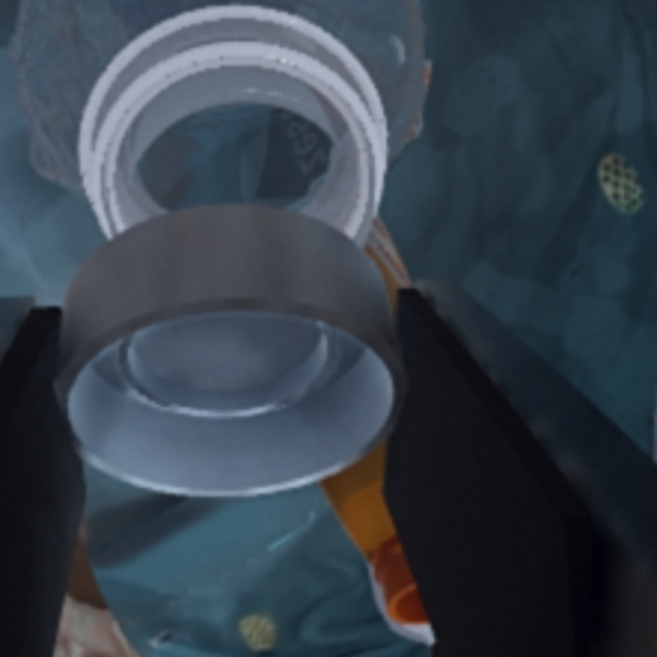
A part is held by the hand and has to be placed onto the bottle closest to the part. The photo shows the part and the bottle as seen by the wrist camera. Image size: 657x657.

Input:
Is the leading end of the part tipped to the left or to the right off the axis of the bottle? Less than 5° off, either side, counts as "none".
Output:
none
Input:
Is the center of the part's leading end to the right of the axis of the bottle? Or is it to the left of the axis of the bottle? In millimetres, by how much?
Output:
Left, 3.0 mm
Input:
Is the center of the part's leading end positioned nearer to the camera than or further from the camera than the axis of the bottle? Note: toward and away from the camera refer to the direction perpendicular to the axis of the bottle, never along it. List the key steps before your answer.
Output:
Leading end at x=225, y=320, bottle at x=242, y=211
Gap along the axis ≈ 10.0 mm
Pushed straight on, it lands at x=222, y=269
Its miss has a component of 55.3 px further from the camera
Scale that way ≈ 7.6 px/mm
Offset = 55.3 / 7.6 = 7.3 mm
Answer: Further
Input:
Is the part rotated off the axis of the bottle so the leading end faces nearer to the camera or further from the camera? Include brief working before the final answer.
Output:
If it were straight, the part would be seen about 36° from end-on
It's seen about 50° from end-on
Its back end leans 50 - 36 = 14° further from the camera, so its leading end points nearer to the camera
Answer: Nearer
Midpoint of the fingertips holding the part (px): x=229, y=399
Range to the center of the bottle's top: 8.3 cm
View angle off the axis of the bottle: 28°
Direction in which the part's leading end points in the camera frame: [-0.04, -0.79, 0.61]
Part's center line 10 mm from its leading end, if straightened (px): x=230, y=382
